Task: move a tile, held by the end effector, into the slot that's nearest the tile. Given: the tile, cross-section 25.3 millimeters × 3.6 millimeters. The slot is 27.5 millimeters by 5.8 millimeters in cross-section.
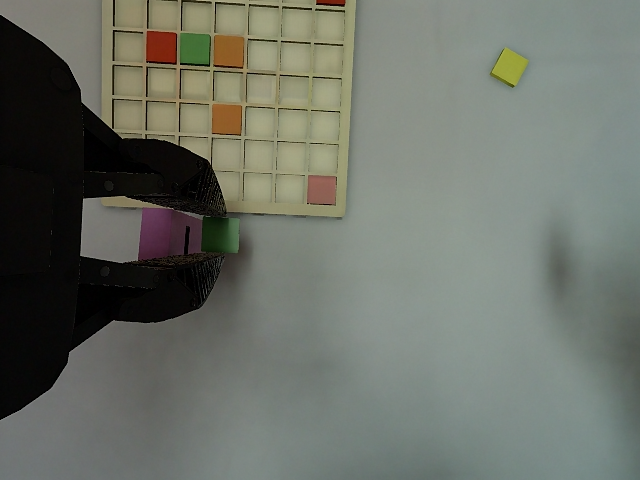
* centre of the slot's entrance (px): [186, 246]
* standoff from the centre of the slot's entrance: 13.3 mm
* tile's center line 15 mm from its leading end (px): [224, 235]
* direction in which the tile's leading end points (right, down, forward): [-0.99, -0.05, -0.16]
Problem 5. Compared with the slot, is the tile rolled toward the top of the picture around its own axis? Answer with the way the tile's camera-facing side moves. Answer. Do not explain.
no
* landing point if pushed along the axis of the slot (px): [183, 233]
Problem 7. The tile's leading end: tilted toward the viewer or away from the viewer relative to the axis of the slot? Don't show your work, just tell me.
toward
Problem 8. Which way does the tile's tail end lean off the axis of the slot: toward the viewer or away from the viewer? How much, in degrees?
8 degrees away
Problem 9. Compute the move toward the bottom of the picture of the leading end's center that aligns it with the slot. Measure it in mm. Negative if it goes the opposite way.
+9.6
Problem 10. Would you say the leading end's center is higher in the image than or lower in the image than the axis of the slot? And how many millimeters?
9.6 mm higher
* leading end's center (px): [202, 233]
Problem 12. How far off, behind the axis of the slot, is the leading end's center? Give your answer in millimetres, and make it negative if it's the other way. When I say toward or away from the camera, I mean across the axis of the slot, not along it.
-5.1
